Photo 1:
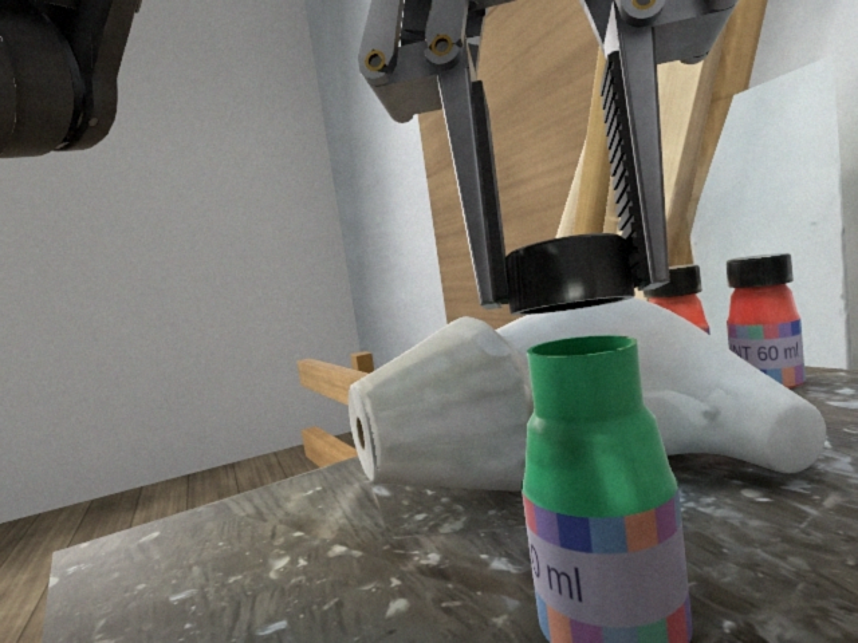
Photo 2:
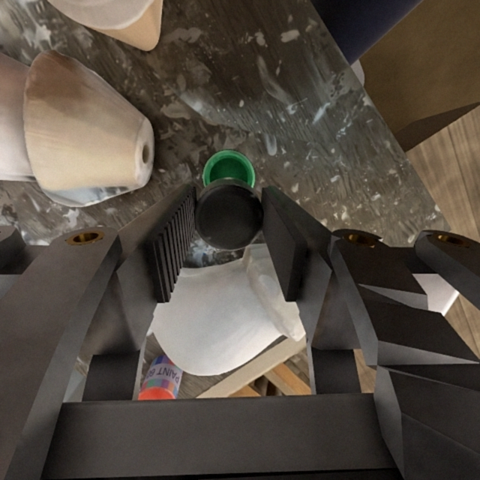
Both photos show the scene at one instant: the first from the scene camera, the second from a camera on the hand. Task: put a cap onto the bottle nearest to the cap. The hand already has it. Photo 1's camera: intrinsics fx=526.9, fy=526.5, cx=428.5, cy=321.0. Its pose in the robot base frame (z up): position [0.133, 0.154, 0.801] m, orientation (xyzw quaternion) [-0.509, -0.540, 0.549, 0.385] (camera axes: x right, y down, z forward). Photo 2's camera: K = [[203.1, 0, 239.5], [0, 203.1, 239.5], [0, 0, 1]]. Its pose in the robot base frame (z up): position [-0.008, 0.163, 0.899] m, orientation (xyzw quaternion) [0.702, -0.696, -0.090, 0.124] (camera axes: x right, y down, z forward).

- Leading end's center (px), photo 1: [571, 306]
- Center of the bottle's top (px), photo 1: [580, 345]
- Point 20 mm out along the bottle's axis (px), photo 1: [571, 270]
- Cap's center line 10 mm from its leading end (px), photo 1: [566, 272]
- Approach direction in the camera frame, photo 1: [0.14, 0.98, 0.10]
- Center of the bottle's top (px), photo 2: [228, 178]
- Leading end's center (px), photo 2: [228, 209]
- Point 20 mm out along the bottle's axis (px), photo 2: [228, 179]
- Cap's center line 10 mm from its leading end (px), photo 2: [229, 215]
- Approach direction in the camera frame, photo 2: [-0.05, -0.30, 0.95]
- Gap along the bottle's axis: 8.9 mm
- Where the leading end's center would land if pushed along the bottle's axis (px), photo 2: [229, 207]
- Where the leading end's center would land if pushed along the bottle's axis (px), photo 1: [574, 335]
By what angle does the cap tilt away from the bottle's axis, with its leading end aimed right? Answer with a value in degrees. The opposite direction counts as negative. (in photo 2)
-1
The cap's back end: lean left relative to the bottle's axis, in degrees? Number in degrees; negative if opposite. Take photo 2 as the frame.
-1
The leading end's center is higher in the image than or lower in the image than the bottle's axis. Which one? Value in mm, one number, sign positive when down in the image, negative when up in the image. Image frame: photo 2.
16.6
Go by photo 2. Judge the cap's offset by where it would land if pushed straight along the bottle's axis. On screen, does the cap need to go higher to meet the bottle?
Yes
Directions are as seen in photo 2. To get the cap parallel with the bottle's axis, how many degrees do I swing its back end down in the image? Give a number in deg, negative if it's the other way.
-10
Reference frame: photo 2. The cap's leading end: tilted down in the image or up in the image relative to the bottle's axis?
Up
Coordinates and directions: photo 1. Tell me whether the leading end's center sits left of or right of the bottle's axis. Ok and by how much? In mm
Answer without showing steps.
1.3 mm left
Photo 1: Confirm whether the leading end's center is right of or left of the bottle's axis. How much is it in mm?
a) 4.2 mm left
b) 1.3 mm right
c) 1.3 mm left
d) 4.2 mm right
c
